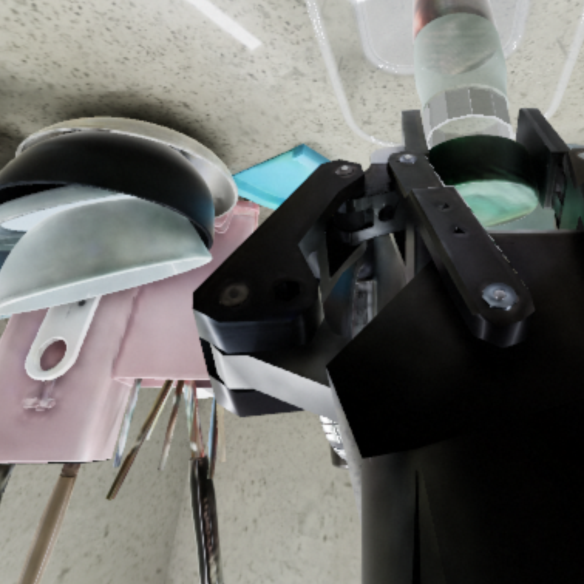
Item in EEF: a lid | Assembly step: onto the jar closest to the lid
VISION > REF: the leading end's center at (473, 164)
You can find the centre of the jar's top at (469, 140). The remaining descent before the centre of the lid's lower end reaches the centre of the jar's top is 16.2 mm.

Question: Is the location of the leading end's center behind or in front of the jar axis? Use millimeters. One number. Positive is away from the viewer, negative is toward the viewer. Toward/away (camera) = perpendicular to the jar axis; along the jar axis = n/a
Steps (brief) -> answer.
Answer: Leading end at (473, 164), jar at (469, 140)
Gap along the axis ≈ 16.2 mm
Pushed straight on, it lands at (467, 128)
Its miss has a component of 11.5 px toward the viewer
Scale that way ≈ 1.35 px/mm
Offset = 11.5 / 1.35 = 8.5 mm
Answer: -8.5
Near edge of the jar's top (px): (465, 115)
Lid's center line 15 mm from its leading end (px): (478, 201)
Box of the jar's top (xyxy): [426, 114, 513, 162]
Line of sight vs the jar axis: 58°
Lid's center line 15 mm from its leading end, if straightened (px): (478, 201)
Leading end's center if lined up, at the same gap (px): (474, 175)
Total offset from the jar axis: 8.5 mm
